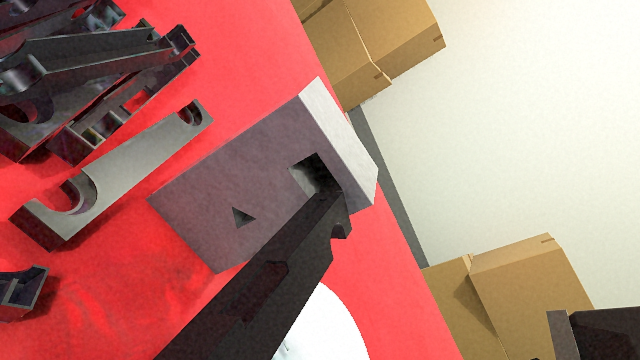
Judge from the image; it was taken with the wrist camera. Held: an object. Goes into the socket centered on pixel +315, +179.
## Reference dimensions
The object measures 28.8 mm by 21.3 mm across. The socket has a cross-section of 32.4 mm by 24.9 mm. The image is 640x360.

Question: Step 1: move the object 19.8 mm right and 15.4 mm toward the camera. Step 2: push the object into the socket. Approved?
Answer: No. That move goes the wrong way. Swing the object's back end 12 deg right, pivoting on its leading end. Twist it 19 deg counterclockwise, as seen from its back end. Move the object 19.8 mm left and 15.4 mm toward the camera. Then push it straight in.
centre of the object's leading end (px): (333,211)
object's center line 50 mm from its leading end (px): (301,252)
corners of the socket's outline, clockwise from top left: (287,168), (316,152), (343,190), (313,204)
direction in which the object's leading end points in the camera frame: [0.40, -0.39, 0.83]
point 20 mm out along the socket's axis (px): (307,194)
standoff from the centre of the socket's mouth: 4.8 mm
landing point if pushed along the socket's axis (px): (334,207)
